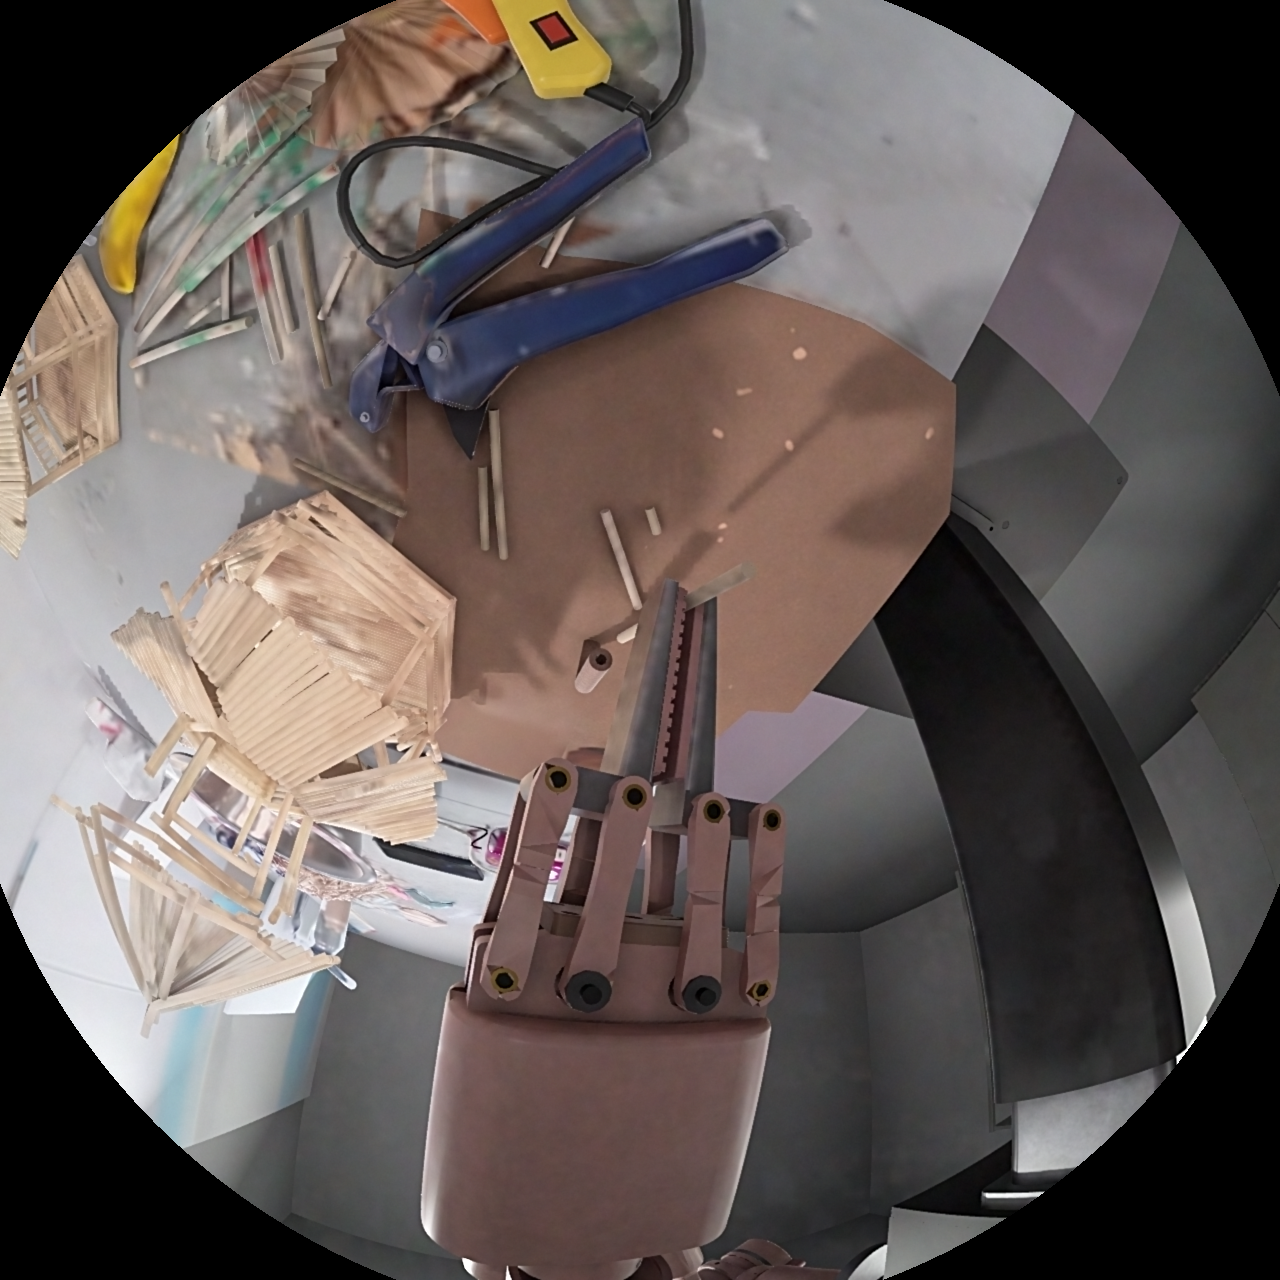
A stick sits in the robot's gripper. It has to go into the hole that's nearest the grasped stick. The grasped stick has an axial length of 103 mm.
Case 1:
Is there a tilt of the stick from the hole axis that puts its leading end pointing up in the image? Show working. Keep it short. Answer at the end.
Leading end at (621, 638)
50 mm back along its center line: (665, 614)
If it were straight, that would be at (653, 594)
The difference has a component of 18.1 px down in the image
At about 2.74 px/mm, that's 18.1 / 2.74 = 6.6 mm
Its tail end leans asin(6.6 / 50) = 8° that way, so its leading end points up in the image
=> Yes
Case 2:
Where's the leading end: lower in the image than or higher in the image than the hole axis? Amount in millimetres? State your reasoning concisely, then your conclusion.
Leading end at (621, 638), hole at (600, 659)
Gap along the axis ≈ 12.8 mm
Pushed straight in, it lands at (615, 646)
Its miss has a component of 14.2 px up in the image
Scale that way ≈ 2.1 px/mm
Offset = 14.2 / 2.1 = 6.8 mm
=> Higher, 6.8 mm
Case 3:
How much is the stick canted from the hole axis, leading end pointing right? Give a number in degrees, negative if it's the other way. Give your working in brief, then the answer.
Leading end at (621, 638)
50 mm back along its center line: (665, 614)
If it were straight, that would be at (653, 594)
The difference has a component of 11.9 px right
At about 2.84 px/mm, that's 11.9 / 2.84 = 4.2 mm
Its tail end leans asin(4.2 / 50) = 5° that way, so its leading end points left
=> -5
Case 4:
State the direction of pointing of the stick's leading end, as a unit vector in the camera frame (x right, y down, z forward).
[-0.33, 0.16, 0.93]
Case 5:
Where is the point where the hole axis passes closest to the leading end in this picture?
(606, 651)
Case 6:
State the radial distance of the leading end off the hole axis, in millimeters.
9.6 mm
